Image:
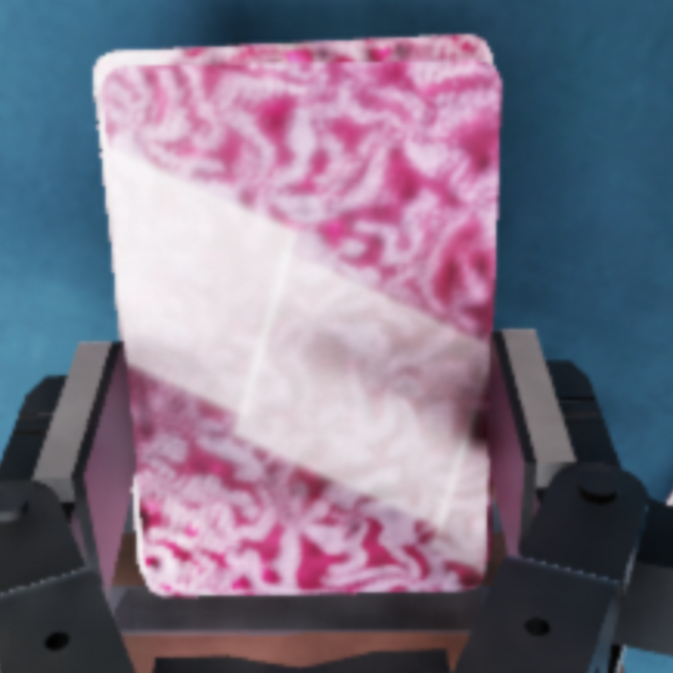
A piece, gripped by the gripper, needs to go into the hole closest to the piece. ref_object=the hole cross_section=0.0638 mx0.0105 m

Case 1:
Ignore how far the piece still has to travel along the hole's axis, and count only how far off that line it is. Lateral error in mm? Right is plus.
2.5 mm

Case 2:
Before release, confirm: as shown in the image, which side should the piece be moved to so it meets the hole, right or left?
Left

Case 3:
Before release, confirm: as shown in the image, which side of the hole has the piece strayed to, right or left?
Right

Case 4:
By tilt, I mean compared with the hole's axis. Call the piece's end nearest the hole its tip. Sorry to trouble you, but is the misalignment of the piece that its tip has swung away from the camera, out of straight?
No

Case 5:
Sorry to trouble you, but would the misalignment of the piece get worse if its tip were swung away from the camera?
No

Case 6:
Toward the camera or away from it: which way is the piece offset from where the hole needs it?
Away

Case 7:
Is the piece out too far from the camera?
Yes
